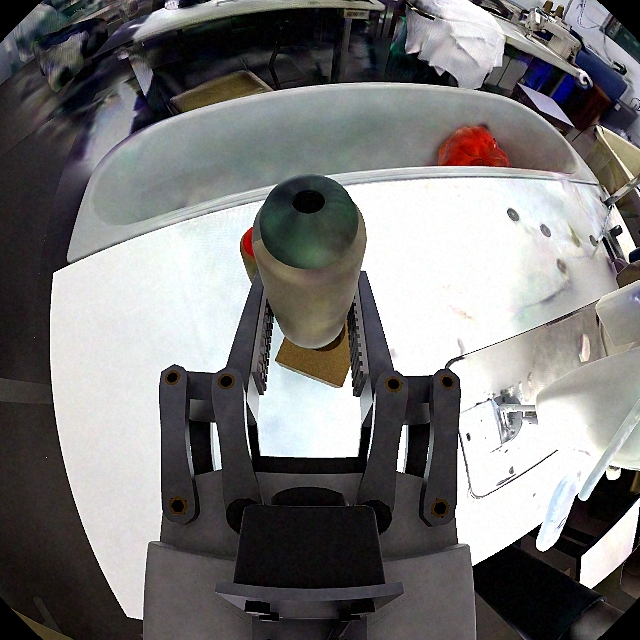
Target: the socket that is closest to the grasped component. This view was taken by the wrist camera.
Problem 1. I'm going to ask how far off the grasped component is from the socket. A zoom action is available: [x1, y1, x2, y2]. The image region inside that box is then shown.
[180, 180, 430, 430]
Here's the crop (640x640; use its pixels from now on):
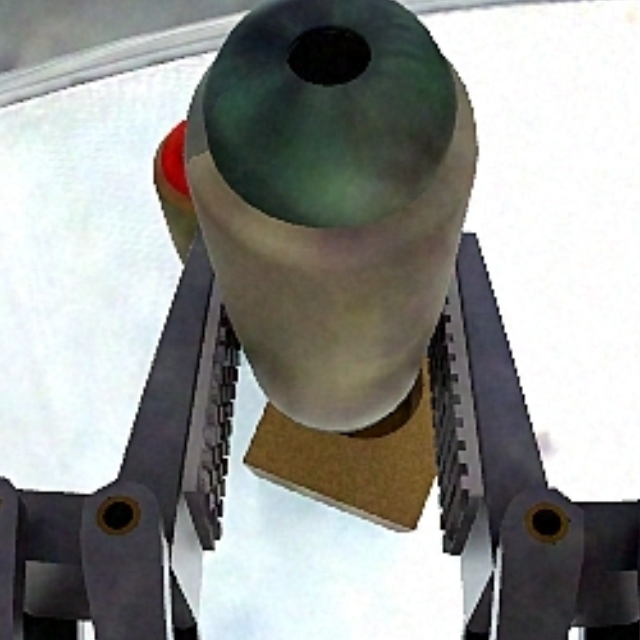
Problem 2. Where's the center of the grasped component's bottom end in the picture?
(336, 354)
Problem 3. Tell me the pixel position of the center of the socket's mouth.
(365, 381)
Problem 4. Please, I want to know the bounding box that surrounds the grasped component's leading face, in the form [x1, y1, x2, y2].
[257, 280, 414, 432]
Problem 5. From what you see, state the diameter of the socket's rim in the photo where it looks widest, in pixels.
117 px
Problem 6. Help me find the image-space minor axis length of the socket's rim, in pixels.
113 px
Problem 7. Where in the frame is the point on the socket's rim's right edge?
(423, 381)
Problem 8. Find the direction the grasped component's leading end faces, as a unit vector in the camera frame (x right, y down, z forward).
[-0.02, 0.24, 0.97]
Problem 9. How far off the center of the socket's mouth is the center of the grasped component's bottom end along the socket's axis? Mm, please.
Unclear from nearly end-on: roughly 67 to 94 mm. A look from the side would help.
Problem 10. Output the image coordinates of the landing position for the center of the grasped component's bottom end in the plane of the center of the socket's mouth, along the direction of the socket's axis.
(331, 414)
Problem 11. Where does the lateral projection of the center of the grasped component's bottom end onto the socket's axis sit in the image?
(384, 307)
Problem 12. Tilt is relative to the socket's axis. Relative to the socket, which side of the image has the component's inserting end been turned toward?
Right
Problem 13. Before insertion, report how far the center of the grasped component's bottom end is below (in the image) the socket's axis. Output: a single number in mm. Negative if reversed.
12.0
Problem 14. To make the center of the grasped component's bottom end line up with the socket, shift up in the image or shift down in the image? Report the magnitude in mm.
Up, 12.0 mm
